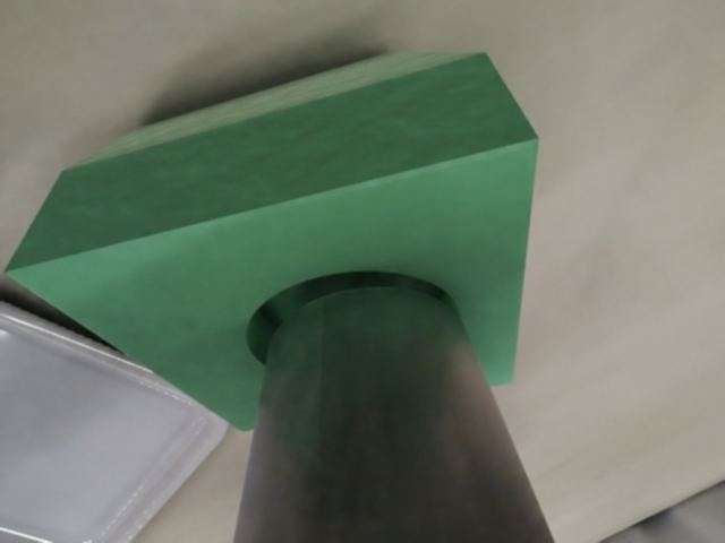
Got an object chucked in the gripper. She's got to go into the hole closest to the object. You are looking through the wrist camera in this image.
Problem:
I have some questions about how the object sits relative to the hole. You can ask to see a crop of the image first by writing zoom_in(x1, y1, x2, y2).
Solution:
zoom_in(210, 113, 640, 543)
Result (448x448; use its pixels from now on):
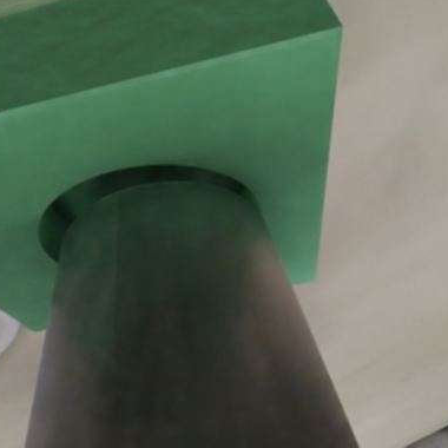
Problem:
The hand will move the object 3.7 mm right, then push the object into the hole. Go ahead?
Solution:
No. That move goes the wrong way. Tilt the object's tail end 4° away from the camera, pivoting on its leading end. Shift the object 3.7 mm left. Then guide it straight in.
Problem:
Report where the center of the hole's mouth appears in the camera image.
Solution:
x=151, y=234
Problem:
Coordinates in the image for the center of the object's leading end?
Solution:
x=164, y=242
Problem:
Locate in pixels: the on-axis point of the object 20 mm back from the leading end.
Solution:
x=171, y=304
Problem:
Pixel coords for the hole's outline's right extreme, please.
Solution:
x=261, y=223
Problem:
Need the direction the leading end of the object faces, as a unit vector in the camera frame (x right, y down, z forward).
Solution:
[-0.08, -0.73, 0.68]
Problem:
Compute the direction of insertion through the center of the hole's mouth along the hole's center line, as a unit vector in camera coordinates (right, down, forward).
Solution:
[-0.09, -0.77, 0.63]
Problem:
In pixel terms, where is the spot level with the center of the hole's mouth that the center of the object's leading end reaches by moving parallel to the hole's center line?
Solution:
x=163, y=233
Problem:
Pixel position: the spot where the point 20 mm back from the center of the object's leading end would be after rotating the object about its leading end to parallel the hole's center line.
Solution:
x=171, y=305
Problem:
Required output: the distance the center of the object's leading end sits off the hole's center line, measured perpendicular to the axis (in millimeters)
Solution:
3.7
